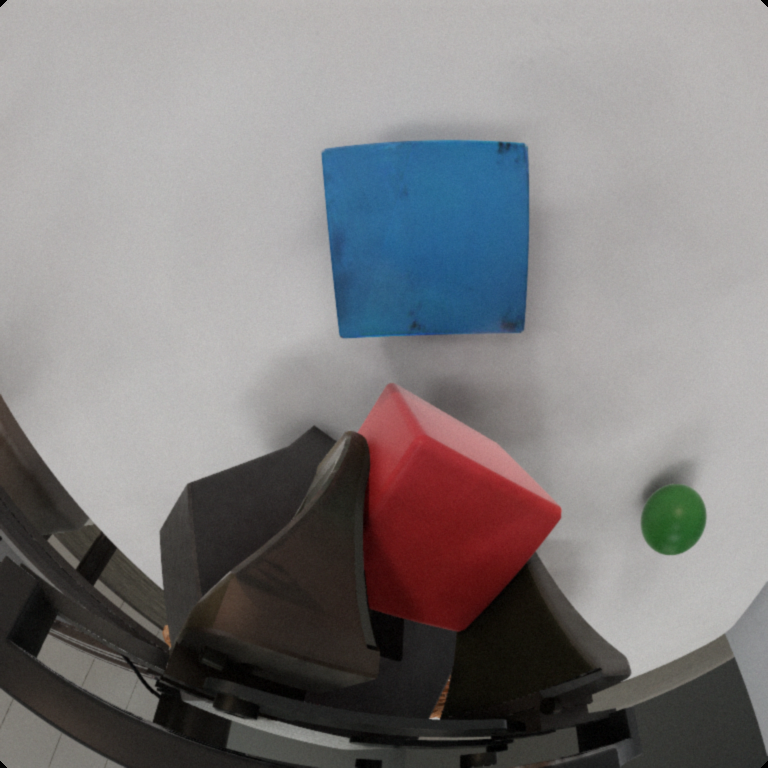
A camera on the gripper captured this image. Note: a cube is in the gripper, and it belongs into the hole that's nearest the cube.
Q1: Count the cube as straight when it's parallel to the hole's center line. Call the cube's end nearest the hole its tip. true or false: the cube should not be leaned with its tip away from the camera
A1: false

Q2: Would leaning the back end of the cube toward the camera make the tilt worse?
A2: No

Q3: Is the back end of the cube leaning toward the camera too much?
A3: No

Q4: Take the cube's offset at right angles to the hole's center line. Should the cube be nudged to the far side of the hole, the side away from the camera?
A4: Yes

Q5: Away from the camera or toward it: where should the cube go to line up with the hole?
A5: Away from it

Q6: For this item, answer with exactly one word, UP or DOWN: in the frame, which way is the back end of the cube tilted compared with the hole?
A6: UP

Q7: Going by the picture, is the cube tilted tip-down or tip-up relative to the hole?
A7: tip-down

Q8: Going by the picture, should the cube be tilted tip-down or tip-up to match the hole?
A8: tip-up
